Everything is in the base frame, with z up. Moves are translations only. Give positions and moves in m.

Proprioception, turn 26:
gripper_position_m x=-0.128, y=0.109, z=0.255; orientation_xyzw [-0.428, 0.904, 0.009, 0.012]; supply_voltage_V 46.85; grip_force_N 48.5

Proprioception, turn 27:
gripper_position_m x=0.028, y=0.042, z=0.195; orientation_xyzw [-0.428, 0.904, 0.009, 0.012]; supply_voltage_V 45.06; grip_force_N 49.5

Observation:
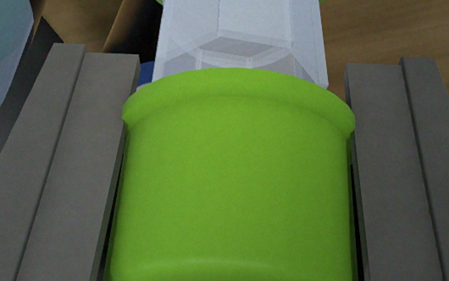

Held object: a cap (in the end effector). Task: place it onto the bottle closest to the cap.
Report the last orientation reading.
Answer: [-0.428, 0.904, 0.009, 0.012]
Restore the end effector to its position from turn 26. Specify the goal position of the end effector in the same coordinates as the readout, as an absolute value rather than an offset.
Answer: x=-0.128, y=0.109, z=0.255
